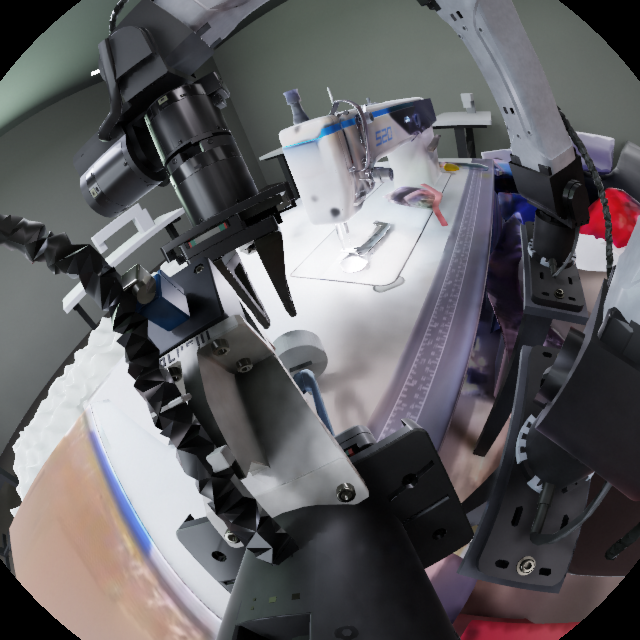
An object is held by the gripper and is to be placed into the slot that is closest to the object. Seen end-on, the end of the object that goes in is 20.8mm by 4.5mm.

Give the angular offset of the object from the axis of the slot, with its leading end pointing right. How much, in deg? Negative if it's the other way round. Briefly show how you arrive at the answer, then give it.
Leading end at [301, 372]
20 mm back along its center line: [305, 390]
If it were straight, that would be at [306, 390]
The difference has a component of 0.2 px left
At about 1.23 px/mm, that's 0.2 / 1.23 = 0.2 mm
Its tail end leans asin(0.2 / 20) = 1° that way, so its leading end points right
Answer: 1

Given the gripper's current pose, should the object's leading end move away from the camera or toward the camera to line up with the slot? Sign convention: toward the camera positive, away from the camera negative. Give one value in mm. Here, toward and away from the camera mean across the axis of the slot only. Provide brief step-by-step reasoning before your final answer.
Leading end at [301, 372], slot at [300, 366]
Gap along the axis ≈ 3.9 mm
Pushed straight in, it lands at [300, 369]
Its miss has a component of 2.4 px away from the camera
Scale that way ≈ 0.77 px/mm
Offset = 2.4 / 0.77 = 3.1 mm
Answer: 3.1

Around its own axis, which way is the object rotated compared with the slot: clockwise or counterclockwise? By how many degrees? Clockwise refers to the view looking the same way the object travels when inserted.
counterclockwise, 5°
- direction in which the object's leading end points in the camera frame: [-0.24, -0.59, 0.77]
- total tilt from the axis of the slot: 0°
